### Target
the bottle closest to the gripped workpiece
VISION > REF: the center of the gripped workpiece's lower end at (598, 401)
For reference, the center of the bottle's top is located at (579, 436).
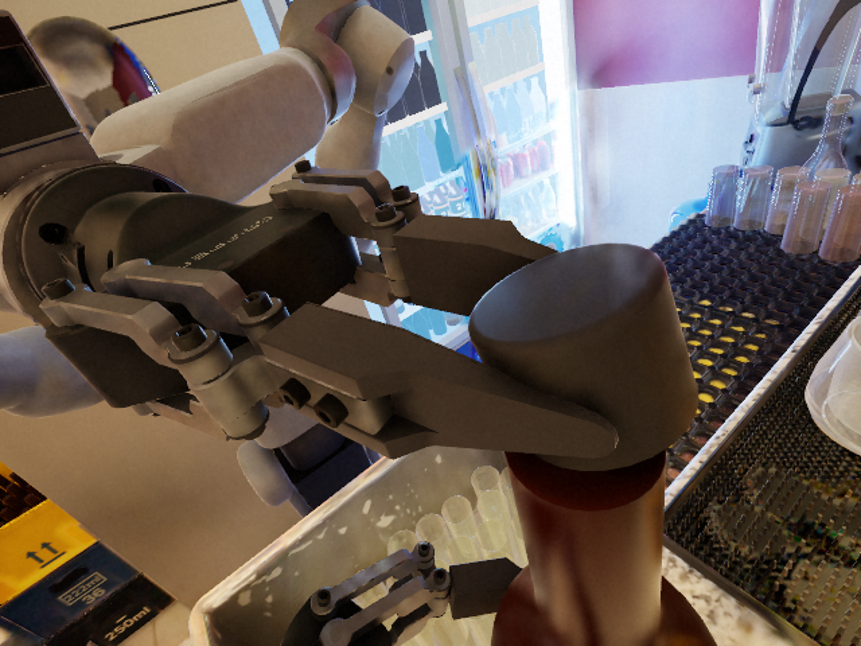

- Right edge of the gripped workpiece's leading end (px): (696, 383)
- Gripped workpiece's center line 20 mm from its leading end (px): (562, 309)
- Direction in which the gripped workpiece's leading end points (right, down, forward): [0.44, 0.81, 0.38]
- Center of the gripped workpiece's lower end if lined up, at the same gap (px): (577, 416)
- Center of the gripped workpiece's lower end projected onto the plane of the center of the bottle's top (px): (599, 421)
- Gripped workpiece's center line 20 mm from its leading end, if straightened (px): (593, 310)

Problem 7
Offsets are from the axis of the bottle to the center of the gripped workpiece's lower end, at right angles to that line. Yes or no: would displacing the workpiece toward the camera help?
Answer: Yes

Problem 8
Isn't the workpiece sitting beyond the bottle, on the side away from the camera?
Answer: Yes

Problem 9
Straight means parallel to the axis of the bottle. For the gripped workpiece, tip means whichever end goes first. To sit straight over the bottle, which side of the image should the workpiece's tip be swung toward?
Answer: Left

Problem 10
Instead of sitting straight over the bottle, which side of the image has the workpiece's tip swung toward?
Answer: Right

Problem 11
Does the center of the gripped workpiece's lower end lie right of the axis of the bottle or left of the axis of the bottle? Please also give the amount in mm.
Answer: Right, 3.7 mm

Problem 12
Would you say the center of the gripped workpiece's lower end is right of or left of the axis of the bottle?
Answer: Right

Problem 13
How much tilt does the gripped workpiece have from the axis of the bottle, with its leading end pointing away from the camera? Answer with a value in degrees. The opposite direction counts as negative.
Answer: -5

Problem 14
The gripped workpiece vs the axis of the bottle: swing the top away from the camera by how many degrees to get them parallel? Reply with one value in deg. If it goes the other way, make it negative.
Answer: -5
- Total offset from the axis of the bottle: 5.1 mm
